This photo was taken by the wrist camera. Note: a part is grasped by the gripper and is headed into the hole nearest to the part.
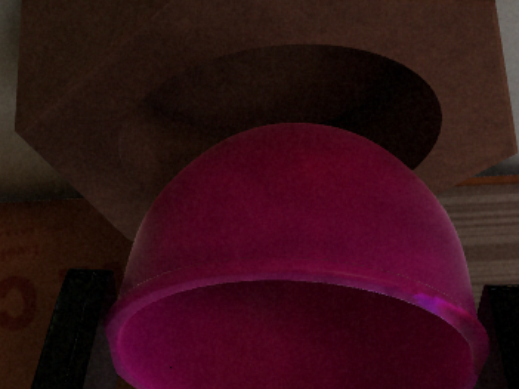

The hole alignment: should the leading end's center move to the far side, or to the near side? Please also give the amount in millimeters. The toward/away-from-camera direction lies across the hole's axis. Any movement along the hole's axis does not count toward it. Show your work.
Leading end at (299,179), hole at (279,145)
Gap along the axis ≈ 5.2 mm
Pushed straight in, it lands at (296,154)
Its miss has a component of 11.0 px to the far side
Scale that way ≈ 2.97 px/mm
Offset = 11.0 / 2.97 = 3.7 mm
=> 3.7 mm to the near side

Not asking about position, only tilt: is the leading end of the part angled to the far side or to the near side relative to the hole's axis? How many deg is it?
5° to the far side

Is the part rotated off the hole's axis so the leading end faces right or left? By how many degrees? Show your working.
Leading end at (299,179)
30 mm back along its center line: (293,337)
If it were straight, that would be at (320,343)
The difference has a component of 26.3 px left
At about 6.38 px/mm, that's 26.3 / 6.38 = 4.1 mm
Its back end leans asin(4.1 / 30) = 8° that way, so its leading end points right
=> 8° right

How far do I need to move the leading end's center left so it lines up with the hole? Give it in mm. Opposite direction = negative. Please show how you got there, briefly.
Leading end at (299,179), hole at (279,145)
Gap along the axis ≈ 5.2 mm
Pushed straight in, it lands at (296,154)
Its miss has a component of 15.6 px right
Scale that way ≈ 5.71 px/mm
Offset = 15.6 / 5.71 = 2.7 mm
=> 2.7

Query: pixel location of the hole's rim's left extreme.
(122,164)
